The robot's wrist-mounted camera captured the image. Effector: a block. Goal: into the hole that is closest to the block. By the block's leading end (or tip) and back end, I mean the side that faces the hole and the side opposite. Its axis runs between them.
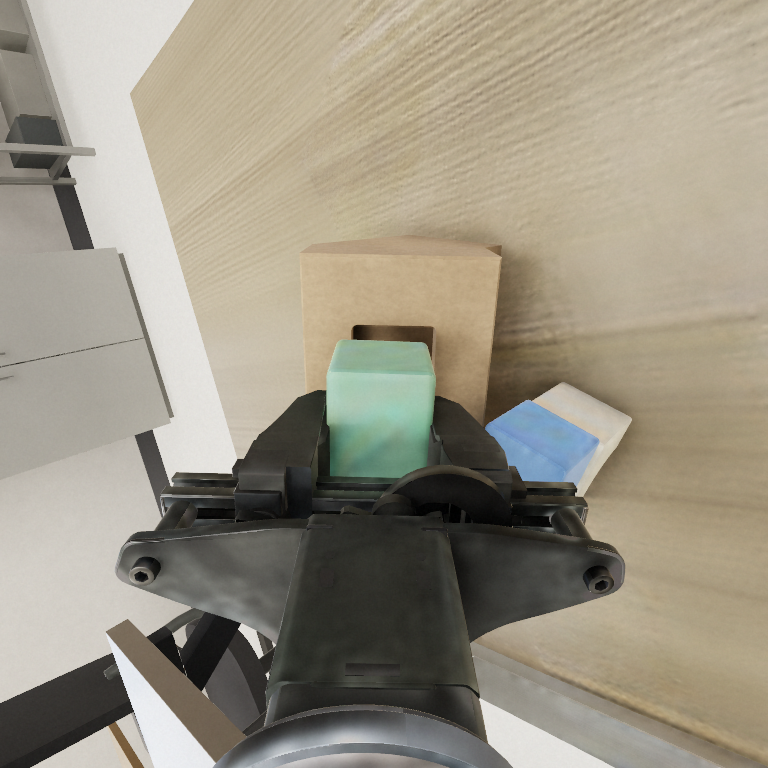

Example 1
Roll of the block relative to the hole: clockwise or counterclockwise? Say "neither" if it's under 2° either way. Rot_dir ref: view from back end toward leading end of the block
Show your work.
Across its leading end, its midline runs from (336, 420) to (422, 423)
Matched to the hole, that would run from (336, 420) to (422, 422)
So it's rolled about 1° clockwise
=> neither
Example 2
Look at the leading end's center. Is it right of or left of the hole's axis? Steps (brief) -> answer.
Leading end at (379, 421), hole at (391, 403)
Gap along the axis ≈ 15.4 mm
Pushed straight in, it lands at (380, 403)
Its miss has a component of 11.9 px left
Scale that way ≈ 2.69 px/mm
Offset = 11.9 / 2.69 = 4.4 mm
=> Left
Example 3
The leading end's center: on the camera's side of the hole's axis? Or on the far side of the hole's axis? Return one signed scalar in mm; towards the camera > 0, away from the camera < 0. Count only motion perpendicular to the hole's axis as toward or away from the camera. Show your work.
Leading end at (379, 421), hole at (391, 403)
Gap along the axis ≈ 15.4 mm
Pushed straight in, it lands at (380, 403)
Its miss has a component of 0.3 px away from the camera
Scale that way ≈ 2.46 px/mm
Offset = 0.3 / 2.46 = 0.1 mm
=> -0.1
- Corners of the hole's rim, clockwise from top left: (350, 324), (437, 326), (428, 472), (351, 470)
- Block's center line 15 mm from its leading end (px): (378, 443)
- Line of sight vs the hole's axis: 24°
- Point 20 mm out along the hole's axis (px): (392, 427)
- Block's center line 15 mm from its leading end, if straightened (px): (378, 443)
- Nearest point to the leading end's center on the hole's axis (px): (392, 421)
